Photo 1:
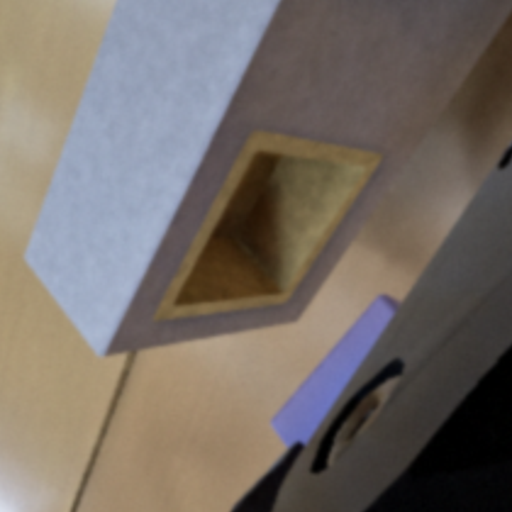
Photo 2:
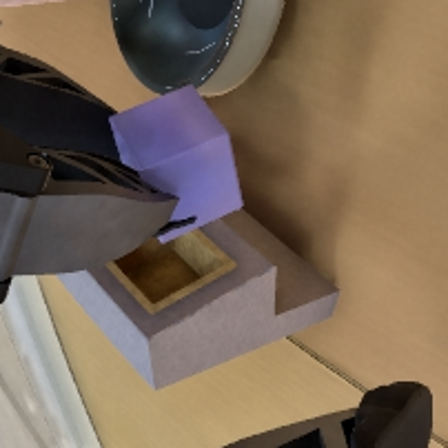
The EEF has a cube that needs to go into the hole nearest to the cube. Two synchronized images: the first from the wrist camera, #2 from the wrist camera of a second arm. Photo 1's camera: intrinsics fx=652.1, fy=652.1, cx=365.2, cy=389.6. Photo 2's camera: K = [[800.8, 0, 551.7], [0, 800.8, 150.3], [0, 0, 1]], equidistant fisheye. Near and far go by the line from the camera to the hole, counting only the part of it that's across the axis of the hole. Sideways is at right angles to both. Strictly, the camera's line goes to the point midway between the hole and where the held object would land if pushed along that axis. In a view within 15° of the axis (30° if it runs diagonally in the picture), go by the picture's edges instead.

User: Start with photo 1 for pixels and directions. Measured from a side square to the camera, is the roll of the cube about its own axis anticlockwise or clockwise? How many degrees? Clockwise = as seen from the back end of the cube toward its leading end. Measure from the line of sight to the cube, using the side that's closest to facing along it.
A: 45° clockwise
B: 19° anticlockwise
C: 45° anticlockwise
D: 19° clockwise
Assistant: B
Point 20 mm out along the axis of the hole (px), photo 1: [343, 312]
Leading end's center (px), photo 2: [185, 197]
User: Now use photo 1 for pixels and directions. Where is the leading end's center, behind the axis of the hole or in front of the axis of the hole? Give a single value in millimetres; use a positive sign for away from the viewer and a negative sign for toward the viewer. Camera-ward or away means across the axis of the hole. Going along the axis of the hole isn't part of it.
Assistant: 8
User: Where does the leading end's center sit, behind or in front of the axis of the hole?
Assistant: Behind
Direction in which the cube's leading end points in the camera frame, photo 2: [-0.11, 0.76, 0.64]
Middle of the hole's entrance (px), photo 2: [162, 256]
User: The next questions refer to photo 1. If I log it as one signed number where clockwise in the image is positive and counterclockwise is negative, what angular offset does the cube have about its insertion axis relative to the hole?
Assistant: 13°
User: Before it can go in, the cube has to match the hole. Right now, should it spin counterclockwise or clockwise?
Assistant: counterclockwise
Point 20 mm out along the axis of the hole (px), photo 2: [159, 210]
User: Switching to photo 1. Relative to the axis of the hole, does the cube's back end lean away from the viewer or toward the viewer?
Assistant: Toward
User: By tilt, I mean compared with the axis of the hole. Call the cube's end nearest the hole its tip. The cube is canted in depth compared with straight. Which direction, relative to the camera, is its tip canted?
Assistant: Away from the camera
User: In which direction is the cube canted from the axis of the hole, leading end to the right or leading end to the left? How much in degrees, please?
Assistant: Right, 2°
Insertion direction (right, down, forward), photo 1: [-0.64, -0.73, 0.25]
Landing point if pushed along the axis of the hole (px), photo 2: [187, 262]
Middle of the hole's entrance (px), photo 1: [272, 234]
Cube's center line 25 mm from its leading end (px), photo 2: [169, 134]
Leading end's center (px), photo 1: [365, 368]
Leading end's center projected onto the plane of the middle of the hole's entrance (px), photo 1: [272, 264]
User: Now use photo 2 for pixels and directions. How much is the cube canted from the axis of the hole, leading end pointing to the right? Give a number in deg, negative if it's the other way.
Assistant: 10
